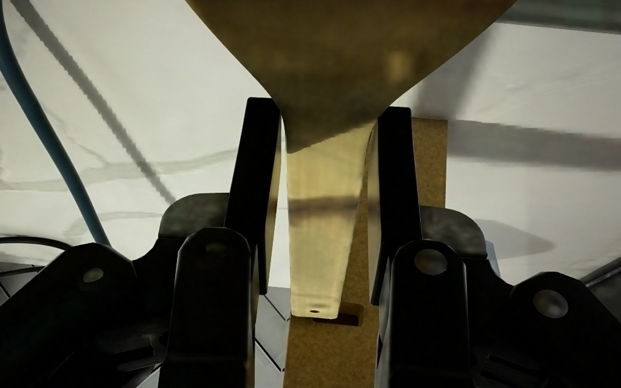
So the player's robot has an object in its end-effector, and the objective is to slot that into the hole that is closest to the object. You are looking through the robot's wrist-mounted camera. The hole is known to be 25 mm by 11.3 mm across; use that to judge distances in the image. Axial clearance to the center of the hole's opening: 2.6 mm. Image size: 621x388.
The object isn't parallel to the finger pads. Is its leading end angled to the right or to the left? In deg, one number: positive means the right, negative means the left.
0
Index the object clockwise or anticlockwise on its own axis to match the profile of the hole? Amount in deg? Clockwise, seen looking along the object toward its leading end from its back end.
Clockwise, 1°
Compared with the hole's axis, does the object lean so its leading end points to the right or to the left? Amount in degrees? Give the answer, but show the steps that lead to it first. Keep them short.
Leading end at [314, 310]
50 mm back along its center line: [317, 282]
If it were straight, that would be at [316, 291]
The difference has a component of 0.8 px to the right
At about 2.39 px/mm, that's 0.8 / 2.39 = 0.3 mm
Its back end leans asin(0.3 / 50) = 0° that way
Answer: 0°
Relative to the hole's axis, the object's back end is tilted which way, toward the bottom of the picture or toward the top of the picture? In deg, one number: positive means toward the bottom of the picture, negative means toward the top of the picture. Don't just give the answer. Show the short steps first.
Leading end at [314, 310]
50 mm back along its center line: [317, 282]
If it were straight, that would be at [316, 291]
The difference has a component of 9.1 px toward the top of the picture
At about 2.37 px/mm, that's 9.1 / 2.37 = 3.8 mm
Its back end leans asin(3.8 / 50) = 4° that way, so its leading end points toward the bottom of the picture
Answer: -4
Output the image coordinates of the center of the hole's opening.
[338, 312]
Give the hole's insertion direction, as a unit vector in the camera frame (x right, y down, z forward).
[-0.01, 0.32, 0.95]
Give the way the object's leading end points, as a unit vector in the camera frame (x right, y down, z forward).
[-0.01, 0.40, 0.92]
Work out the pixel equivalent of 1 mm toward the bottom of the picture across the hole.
2.0
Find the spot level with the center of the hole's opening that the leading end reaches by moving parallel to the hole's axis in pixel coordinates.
[314, 310]
